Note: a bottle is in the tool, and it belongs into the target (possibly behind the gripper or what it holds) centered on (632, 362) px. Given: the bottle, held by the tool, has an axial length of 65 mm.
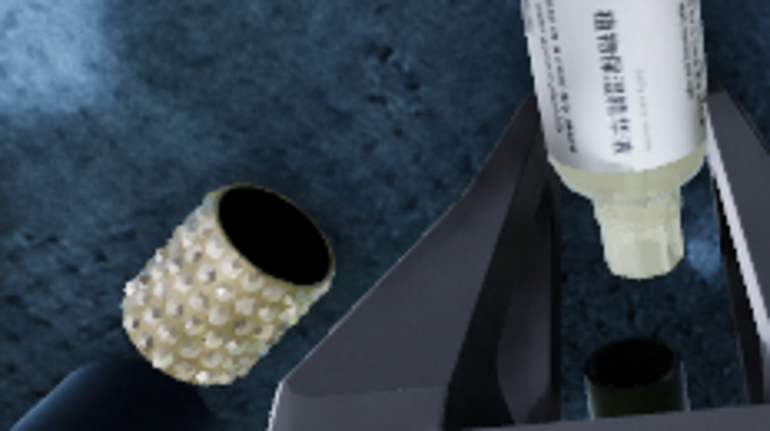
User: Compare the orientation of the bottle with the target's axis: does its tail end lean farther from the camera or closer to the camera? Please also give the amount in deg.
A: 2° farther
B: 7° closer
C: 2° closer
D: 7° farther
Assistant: B
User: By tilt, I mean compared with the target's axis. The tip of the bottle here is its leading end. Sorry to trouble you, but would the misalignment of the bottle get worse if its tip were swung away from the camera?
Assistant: Yes
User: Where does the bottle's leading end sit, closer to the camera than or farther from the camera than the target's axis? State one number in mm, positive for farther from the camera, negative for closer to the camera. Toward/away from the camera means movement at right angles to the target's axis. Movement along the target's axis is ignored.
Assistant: 1.7
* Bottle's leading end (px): (644, 256)
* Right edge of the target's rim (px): (675, 357)
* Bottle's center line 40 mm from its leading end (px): (616, 45)
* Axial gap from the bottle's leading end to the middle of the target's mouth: 19.8 mm
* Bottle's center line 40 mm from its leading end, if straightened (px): (616, 36)
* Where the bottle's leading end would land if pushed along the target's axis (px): (657, 354)
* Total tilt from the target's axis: 7°
